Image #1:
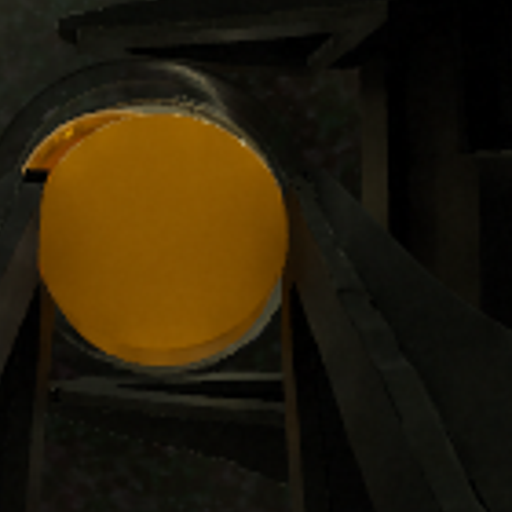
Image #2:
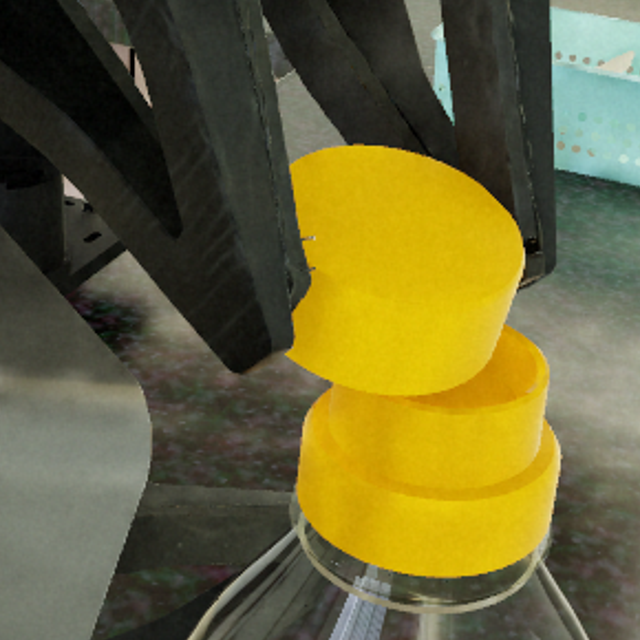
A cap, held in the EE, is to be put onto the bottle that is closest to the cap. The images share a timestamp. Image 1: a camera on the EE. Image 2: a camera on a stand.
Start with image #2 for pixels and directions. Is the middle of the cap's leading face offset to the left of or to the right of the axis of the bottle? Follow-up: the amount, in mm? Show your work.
Leading end at (373, 306), bottle at (444, 354)
Gap along the axis ≈ 5.4 mm
Pushed straight on, it lands at (369, 347)
Its miss has a component of 75.2 px to the left
Scale that way ≈ 8.6 px/mm
Offset = 75.2 / 8.6 = 8.7 mm
Answer: left, 8.7 mm
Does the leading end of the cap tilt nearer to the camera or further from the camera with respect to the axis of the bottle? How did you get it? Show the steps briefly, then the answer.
If it were straight, the cap would be seen about 62° from end-on
It's seen about 51° from end-on
Its tail end leans 62 - 51 = 11° nearer to the camera, so its leading end points further from the camera
Answer: further
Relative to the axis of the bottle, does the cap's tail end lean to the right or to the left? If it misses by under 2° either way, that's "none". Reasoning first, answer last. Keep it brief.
Leading end at (373, 306)
10 mm back along its center line: (394, 237)
If it were straight, that would be at (382, 226)
The difference has a component of 13.4 px to the right
At about 9.14 px/mm, that's 13.4 / 9.14 = 1.5 mm
Its tail end leans asin(1.5 / 10) = 9° that way, so its leading end points to the left
Answer: right
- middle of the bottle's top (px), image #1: (109, 212)
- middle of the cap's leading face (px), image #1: (162, 252)
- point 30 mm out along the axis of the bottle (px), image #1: (80, 203)
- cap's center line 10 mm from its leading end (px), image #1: (161, 232)
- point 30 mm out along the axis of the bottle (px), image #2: (480, 106)
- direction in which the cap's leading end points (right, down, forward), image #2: [-0.24, 0.72, 0.65]
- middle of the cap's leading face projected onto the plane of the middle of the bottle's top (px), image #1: (163, 251)
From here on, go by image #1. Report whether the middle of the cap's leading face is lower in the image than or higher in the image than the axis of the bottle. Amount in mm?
lower, 5.1 mm
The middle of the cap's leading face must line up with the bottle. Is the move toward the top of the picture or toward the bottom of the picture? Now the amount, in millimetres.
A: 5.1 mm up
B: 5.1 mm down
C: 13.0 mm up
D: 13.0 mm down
A
